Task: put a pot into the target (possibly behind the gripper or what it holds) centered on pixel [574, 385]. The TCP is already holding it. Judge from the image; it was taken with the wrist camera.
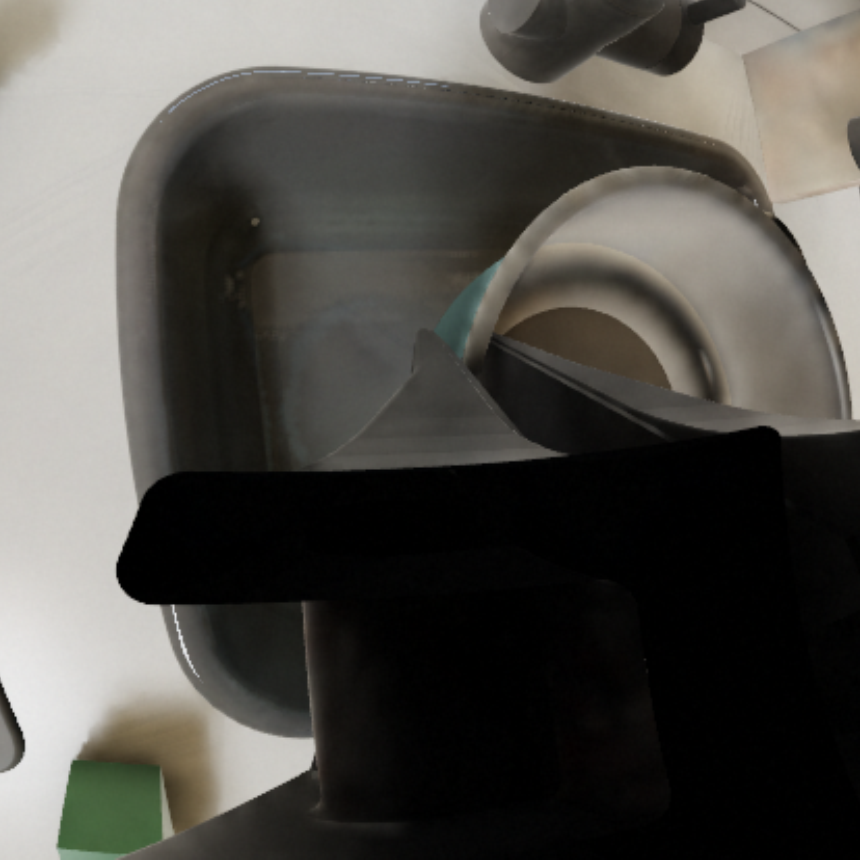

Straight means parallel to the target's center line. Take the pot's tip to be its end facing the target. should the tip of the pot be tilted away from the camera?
no

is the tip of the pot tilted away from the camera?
yes

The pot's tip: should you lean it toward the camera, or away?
toward

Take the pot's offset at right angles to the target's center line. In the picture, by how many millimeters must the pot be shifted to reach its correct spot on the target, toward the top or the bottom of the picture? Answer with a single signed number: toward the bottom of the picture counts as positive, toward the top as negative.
-15.4 mm

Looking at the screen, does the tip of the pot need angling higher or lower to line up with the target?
Higher
